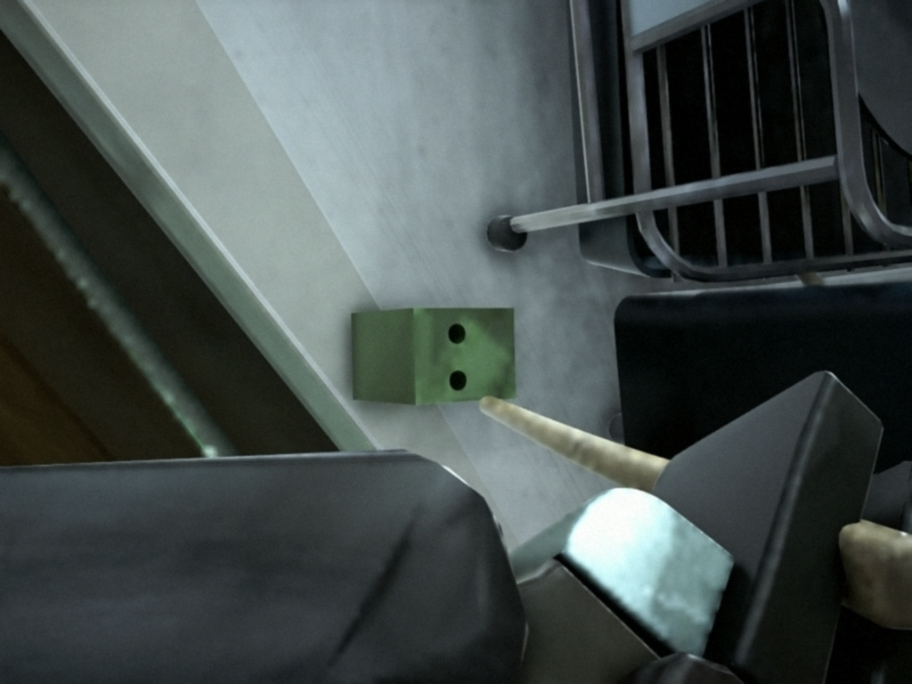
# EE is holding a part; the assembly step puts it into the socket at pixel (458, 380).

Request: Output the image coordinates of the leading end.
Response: [487, 404]

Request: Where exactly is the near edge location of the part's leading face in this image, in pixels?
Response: [478, 404]

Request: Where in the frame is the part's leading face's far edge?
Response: [496, 405]

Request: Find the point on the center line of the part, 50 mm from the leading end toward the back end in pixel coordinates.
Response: [511, 414]

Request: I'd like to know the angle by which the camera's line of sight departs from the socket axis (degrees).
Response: 32.2 deg

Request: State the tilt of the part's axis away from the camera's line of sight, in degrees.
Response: 7.8 deg

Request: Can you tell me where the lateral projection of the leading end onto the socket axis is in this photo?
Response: [480, 381]

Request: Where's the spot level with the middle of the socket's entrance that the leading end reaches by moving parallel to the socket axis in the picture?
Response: [464, 403]

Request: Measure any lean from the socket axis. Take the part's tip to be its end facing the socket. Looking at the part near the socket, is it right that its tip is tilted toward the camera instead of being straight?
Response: No

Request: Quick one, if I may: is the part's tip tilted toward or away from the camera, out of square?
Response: Away

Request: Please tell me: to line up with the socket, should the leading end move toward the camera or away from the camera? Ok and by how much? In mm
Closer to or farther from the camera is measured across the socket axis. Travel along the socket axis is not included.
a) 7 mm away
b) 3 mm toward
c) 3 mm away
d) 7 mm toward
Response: b

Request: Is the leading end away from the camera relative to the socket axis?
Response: yes

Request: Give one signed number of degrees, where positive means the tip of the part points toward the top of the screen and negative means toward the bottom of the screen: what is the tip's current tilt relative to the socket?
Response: 2.0

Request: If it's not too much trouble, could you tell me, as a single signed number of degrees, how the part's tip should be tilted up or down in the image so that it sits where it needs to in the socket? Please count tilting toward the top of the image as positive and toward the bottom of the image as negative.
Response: -2.0°
